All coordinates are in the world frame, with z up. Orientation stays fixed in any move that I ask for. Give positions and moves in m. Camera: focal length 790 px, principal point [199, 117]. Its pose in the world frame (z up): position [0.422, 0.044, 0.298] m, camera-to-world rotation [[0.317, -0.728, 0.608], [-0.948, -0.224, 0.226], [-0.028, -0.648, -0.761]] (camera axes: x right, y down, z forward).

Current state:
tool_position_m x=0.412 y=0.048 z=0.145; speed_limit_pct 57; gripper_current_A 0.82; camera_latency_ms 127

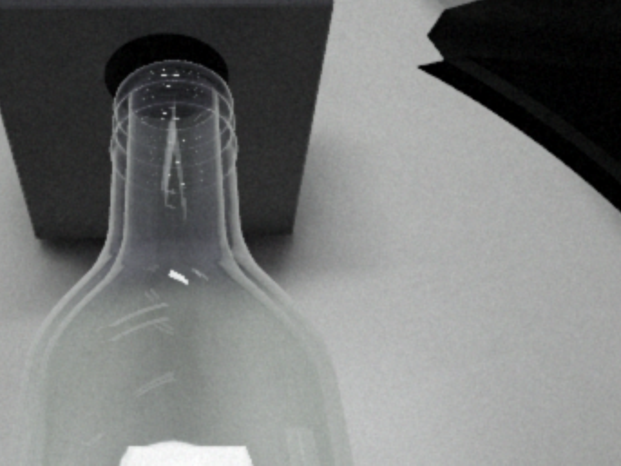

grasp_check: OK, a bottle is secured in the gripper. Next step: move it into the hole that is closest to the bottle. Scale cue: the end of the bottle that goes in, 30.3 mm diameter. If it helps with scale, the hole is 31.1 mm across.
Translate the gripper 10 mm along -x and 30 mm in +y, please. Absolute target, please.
x=0.402 y=0.078 z=0.145

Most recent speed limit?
57%
